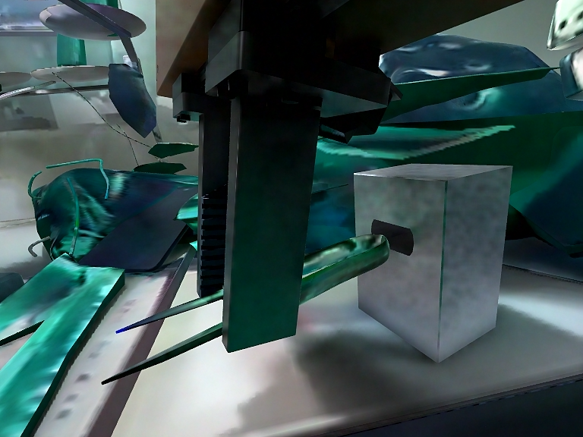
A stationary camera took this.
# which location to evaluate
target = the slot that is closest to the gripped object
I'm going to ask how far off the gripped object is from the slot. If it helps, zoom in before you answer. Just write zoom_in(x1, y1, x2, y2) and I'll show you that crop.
zoom_in(280, 130, 470, 320)
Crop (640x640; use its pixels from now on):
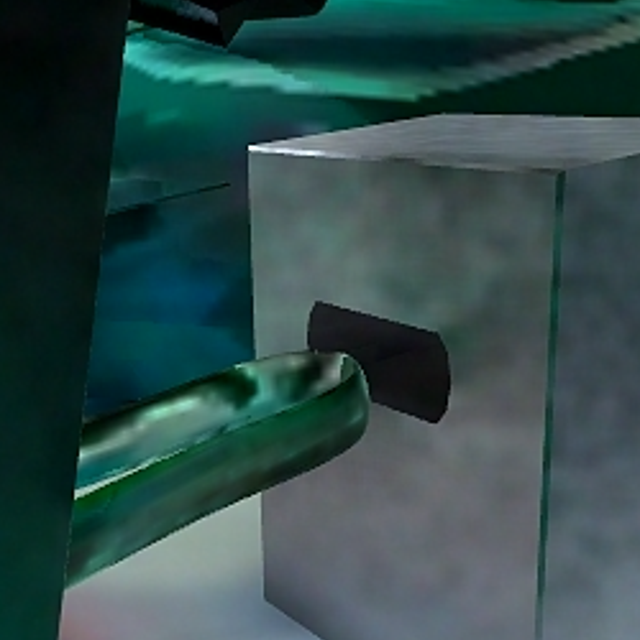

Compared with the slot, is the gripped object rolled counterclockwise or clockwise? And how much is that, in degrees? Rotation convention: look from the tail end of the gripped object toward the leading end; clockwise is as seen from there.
0°

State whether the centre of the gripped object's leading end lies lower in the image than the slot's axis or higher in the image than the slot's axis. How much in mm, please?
2.1 mm lower

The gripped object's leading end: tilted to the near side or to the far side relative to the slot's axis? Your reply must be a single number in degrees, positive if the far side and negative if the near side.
-3

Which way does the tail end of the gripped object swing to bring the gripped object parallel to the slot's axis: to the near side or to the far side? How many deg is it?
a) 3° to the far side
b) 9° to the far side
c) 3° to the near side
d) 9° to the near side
c

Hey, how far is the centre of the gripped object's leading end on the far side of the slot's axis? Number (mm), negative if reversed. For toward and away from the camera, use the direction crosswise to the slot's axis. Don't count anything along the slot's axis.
1.8

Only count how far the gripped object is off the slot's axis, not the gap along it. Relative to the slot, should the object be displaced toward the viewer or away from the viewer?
Toward the viewer

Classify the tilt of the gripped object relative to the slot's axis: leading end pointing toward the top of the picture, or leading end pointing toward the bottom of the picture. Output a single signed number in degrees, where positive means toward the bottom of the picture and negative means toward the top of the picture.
-4

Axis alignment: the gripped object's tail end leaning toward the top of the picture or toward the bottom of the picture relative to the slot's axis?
down

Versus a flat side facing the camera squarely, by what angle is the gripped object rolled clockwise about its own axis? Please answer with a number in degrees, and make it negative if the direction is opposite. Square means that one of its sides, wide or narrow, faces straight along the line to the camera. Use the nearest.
31

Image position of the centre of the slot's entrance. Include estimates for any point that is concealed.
(372, 359)

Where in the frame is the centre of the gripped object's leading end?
(353, 381)

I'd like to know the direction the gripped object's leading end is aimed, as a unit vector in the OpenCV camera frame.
[0.88, -0.27, 0.39]

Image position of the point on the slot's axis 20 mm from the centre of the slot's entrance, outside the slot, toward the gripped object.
(260, 394)

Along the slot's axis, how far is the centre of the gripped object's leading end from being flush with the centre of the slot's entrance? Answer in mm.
3.1 mm

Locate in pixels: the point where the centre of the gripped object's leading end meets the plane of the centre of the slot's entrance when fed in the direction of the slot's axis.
(369, 376)

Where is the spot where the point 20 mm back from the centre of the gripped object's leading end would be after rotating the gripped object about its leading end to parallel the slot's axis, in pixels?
(239, 418)

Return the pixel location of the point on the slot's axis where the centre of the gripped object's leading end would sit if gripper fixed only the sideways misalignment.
(356, 364)

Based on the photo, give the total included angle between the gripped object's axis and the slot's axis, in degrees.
5
